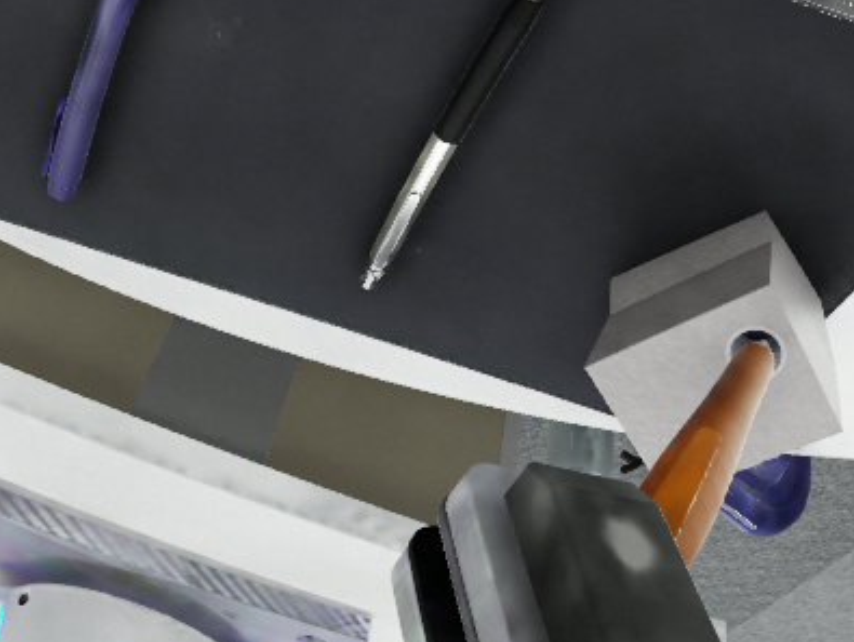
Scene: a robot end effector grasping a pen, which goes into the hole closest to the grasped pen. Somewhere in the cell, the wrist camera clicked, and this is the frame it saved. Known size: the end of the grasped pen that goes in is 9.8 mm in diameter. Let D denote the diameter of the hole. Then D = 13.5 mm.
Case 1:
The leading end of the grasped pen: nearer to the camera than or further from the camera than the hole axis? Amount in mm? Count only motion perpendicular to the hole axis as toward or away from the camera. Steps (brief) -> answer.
Leading end at [764, 345], hole at [755, 354]
Gap along the axis ≈ 2.1 mm
Pushed straight in, it lands at [764, 341]
Its miss has a component of 13.2 px nearer to the camera
Scale that way ≈ 3.55 px/mm
Offset = 13.2 / 3.55 = 3.7 mm
So: 3.7 mm nearer
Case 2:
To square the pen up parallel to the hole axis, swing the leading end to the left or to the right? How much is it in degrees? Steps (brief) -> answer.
Leading end at [764, 345]
50 mm back along its center line: [730, 405]
If it were straight, that would be at [757, 448]
The difference has a component of 29.8 px to the left
At about 5.06 px/mm, that's 29.8 / 5.06 = 5.9 mm
Its rear end leans asin(5.9 / 50) = 7° that way, so its leading end points to the right
So: 7 degrees left
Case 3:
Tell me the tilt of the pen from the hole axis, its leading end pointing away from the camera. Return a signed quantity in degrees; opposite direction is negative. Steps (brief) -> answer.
Leading end at [764, 345]
50 mm back along its center line: [730, 405]
If it were straight, that would be at [757, 448]
The difference has a component of 37.2 px nearer to the camera
At about 4.4 px/mm, that's 37.2 / 4.4 = 8.5 mm
Its rear end leans asin(8.5 / 50) = 10° that way, so its leading end points further from the camera
So: 10
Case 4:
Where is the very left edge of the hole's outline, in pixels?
[729, 352]
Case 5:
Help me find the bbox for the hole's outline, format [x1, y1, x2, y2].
[729, 329, 781, 377]
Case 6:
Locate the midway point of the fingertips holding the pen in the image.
[506, 523]
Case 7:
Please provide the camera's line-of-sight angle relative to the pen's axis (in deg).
16
